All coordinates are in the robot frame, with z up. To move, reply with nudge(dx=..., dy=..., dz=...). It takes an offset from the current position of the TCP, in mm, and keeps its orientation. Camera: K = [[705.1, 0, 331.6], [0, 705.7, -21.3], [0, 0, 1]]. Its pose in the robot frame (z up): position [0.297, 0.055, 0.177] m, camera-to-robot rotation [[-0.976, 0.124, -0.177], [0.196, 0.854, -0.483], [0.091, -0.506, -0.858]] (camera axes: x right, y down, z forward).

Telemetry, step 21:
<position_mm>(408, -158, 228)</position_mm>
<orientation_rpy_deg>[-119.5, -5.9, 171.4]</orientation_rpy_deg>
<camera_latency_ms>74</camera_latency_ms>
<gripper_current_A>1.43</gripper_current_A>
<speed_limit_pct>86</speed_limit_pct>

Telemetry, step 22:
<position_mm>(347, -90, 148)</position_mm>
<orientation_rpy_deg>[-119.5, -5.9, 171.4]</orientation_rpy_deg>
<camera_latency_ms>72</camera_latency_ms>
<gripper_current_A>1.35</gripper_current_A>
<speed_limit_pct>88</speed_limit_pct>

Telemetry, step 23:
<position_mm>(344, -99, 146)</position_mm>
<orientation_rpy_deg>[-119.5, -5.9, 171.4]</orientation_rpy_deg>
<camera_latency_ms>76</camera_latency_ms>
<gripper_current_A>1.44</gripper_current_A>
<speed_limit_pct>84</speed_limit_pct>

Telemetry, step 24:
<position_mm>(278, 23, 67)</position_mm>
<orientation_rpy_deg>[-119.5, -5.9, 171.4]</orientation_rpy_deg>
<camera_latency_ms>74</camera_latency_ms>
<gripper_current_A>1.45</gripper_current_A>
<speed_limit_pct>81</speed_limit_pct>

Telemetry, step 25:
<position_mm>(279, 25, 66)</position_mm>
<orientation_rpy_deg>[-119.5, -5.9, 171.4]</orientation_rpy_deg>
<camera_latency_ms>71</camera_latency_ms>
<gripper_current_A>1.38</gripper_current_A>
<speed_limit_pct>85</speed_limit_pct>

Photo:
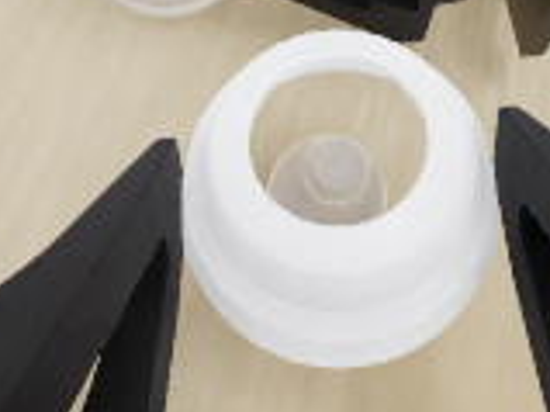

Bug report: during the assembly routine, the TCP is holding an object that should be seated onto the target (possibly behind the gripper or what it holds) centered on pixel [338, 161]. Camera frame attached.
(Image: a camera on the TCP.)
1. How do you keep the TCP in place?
nudge(dx=0, dy=0, dz=0)

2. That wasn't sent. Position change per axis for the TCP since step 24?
(1, 2, -1)
